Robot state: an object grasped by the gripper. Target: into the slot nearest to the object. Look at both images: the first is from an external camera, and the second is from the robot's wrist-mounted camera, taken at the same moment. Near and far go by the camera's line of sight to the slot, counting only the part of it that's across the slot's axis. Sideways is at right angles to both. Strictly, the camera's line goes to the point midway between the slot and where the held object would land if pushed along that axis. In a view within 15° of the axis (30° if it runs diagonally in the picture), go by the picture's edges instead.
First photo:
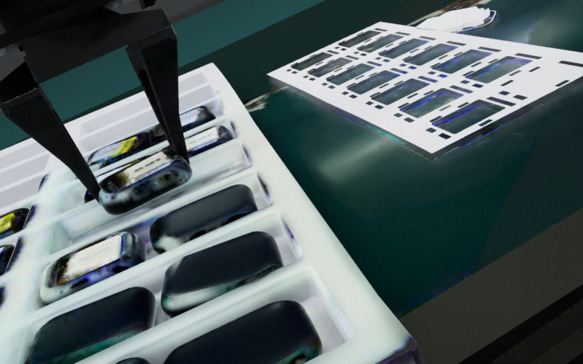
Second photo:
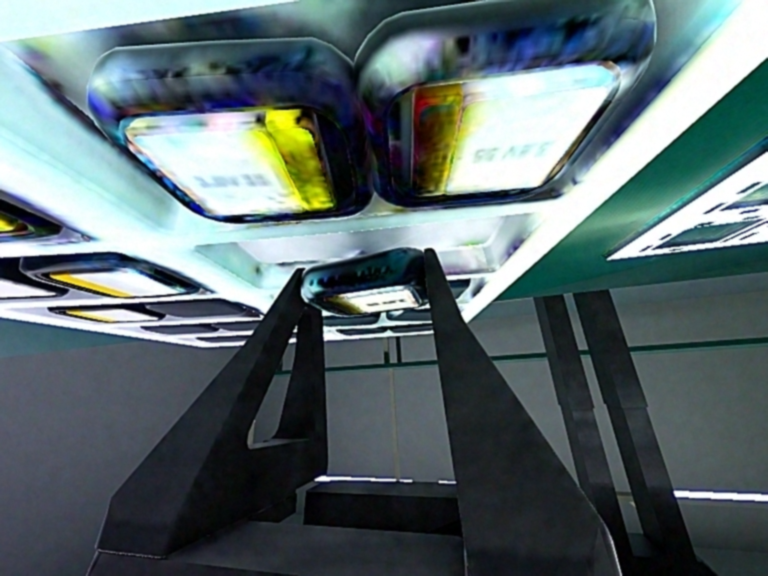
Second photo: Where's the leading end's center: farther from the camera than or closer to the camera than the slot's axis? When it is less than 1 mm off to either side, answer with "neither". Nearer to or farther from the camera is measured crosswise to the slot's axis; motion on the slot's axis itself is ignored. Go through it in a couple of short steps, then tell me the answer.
The second photo: leading end at (369, 272), slot at (367, 261)
The first photo: leading end at (147, 191), slot at (150, 193)
Let g be the gap along the axis, d the offset away from the second photo's camera, and s the offset to the right in the second photo
s ≈ 0.5 mm
In the second photo it looks 4.5 mm out along the axis: 0.91 g + 0.41 d = 4.5
In the first photo it looks 1.9 mm out along the axis: 0.94 g - 0.32 d - 0.08 s = 1.9
Solving: g = 3.3 mm, d = 3.6 mm
So: Farther

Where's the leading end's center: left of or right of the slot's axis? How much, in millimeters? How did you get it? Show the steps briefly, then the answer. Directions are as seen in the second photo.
Leading end at (369, 272), slot at (367, 261)
Gap along the axis ≈ 3.3 mm
Pushed straight in, it lands at (369, 265)
Its miss has a component of 1.1 px right
Scale that way ≈ 2.44 px/mm
Offset = 1.1 / 2.44 = 0.5 mm
So: Right, 0.5 mm

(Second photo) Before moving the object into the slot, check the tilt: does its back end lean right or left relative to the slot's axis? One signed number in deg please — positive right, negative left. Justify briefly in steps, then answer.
Leading end at (369, 272)
10 mm back along its center line: (370, 295)
If it were straight, that would be at (370, 295)
The difference has a component of 0.0 px right
At about 2.49 px/mm, that's 0.0 / 2.49 = 0.0 mm
Its back end leans asin(0.0 / 10) = 0° that way
So: 0
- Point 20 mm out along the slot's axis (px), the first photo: (134, 163)
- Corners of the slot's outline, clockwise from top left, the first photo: (54, 220), (238, 140), (254, 164), (47, 256)
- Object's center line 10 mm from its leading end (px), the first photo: (140, 175)
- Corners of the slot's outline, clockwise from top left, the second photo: (182, 247), (548, 211), (497, 271), (260, 291)
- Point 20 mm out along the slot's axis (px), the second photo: (369, 309)
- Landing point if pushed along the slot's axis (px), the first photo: (150, 196)
